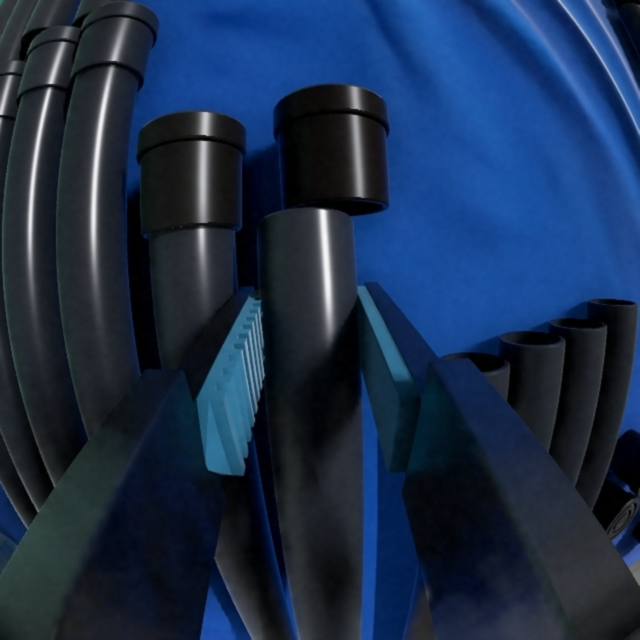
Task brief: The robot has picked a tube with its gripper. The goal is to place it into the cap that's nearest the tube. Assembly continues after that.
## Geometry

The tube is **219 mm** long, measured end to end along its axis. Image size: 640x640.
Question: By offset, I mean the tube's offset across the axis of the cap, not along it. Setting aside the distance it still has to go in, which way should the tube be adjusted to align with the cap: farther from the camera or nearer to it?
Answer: Farther

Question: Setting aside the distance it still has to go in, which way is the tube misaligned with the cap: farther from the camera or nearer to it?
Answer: Nearer
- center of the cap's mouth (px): (336, 209)

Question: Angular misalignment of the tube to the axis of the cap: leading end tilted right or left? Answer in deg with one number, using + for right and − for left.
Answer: 0
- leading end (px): (305, 222)
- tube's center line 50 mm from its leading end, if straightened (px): (314, 404)

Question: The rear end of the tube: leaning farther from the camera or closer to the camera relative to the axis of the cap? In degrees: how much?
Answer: closer, 9°
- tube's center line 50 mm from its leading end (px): (314, 414)
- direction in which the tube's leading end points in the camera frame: [-0.05, -1.00, -0.01]
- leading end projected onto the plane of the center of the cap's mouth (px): (304, 208)
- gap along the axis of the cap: 3.9 mm
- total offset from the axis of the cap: 9.1 mm
